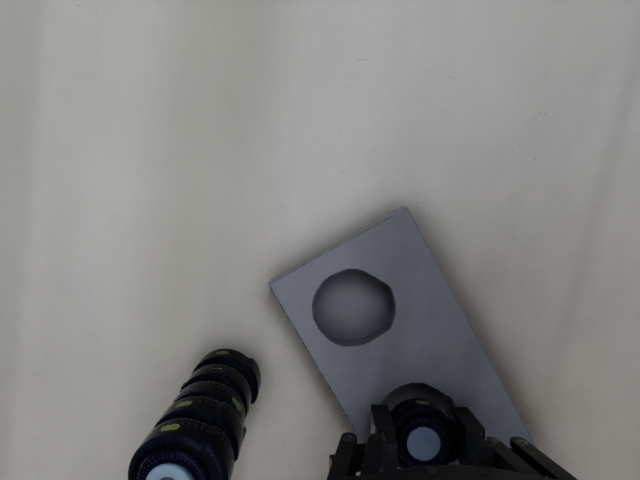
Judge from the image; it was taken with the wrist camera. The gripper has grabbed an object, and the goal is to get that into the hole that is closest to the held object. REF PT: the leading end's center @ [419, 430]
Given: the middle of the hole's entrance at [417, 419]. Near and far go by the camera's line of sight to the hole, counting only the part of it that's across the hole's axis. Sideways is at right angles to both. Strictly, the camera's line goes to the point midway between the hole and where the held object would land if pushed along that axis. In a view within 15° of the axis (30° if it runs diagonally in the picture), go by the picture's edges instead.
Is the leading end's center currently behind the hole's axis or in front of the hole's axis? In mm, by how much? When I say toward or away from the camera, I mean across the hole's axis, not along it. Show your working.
Leading end at [419, 430], hole at [417, 419]
Gap along the axis ≈ 3.3 mm
Pushed straight in, it lands at [417, 426]
Its miss has a component of 6.7 px away from the viewer
Scale that way ≈ 2.08 px/mm
Offset = 6.7 / 2.08 = 3.2 mm
Final answer: 3.2 mm behind
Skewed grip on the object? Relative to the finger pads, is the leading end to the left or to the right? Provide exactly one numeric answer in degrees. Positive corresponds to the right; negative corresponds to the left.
0
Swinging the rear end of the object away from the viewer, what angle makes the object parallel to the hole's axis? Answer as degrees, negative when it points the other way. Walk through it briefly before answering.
Leading end at [419, 430]
10 mm back along its center line: [424, 441]
If it were straight, that would be at [424, 444]
The difference has a component of 2.9 px toward the viewer
At about 2.22 px/mm, that's 2.9 / 2.22 = 1.3 mm
Its rear end leans asin(1.3 / 10) = 7° that way, so its leading end points away from the viewer
Final answer: 7
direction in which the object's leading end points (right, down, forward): [0.02, 0.00, 1.00]
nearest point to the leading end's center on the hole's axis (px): [418, 423]
